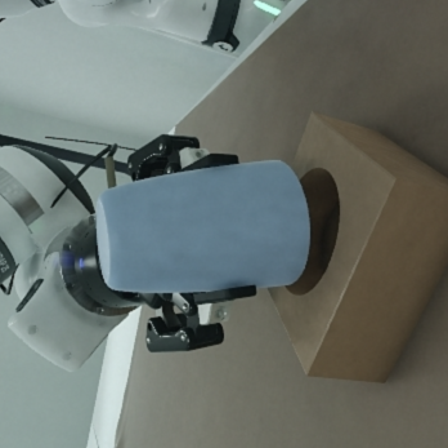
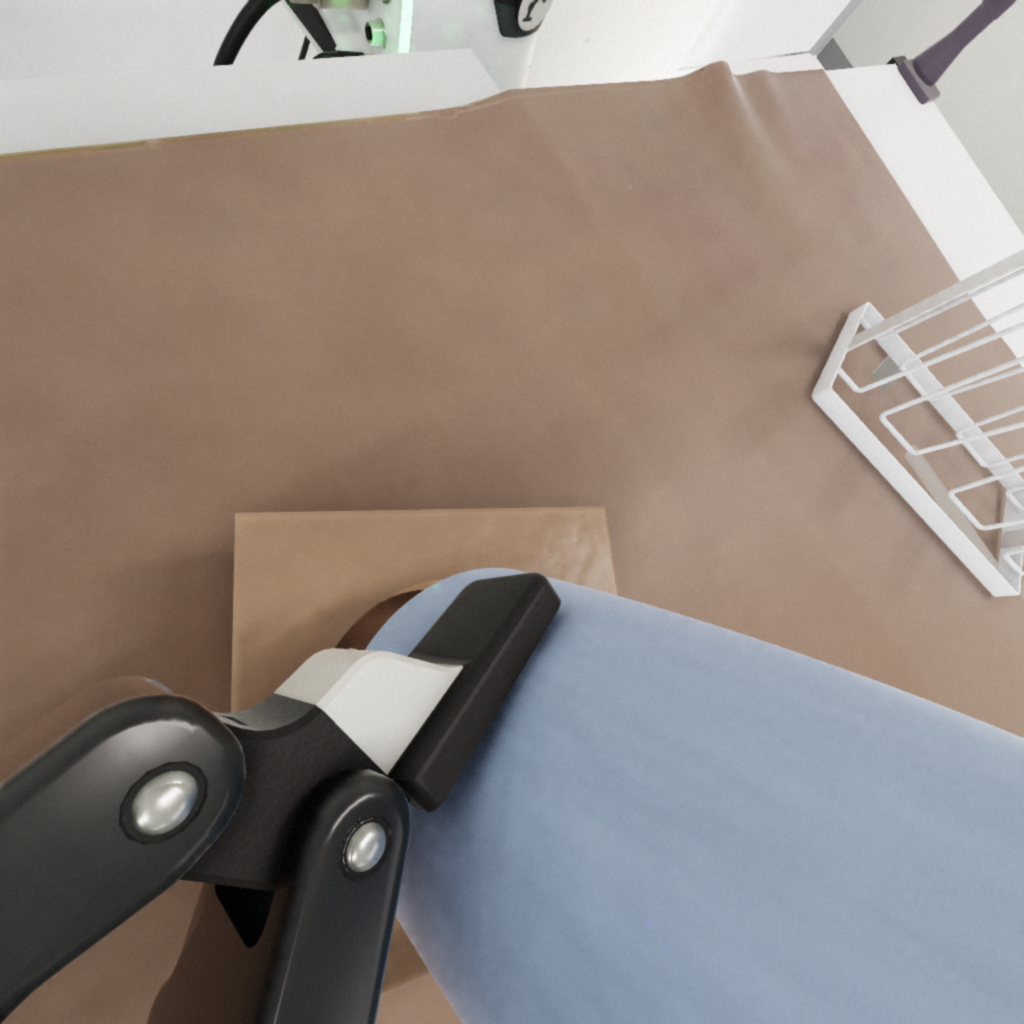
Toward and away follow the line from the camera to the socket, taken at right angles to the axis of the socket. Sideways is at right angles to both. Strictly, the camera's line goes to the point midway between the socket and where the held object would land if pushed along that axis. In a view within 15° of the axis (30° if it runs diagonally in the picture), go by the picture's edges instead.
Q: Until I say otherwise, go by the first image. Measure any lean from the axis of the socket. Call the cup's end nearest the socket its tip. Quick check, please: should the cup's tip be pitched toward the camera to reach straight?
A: Yes
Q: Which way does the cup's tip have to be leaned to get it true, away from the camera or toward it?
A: Toward
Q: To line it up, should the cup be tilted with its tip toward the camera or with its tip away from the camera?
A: Tilt it 5° with its tip toward the camera.
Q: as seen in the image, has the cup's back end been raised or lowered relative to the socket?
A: it's been lowered.
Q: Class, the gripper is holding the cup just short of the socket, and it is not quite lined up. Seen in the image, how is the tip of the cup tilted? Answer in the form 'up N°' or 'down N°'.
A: up 16°
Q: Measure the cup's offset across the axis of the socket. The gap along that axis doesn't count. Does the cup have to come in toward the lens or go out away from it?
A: out
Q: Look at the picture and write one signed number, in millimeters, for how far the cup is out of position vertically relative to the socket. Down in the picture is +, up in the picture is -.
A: -1.7 mm
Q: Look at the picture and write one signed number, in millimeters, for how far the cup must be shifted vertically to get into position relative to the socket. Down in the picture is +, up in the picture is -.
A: +1.7 mm
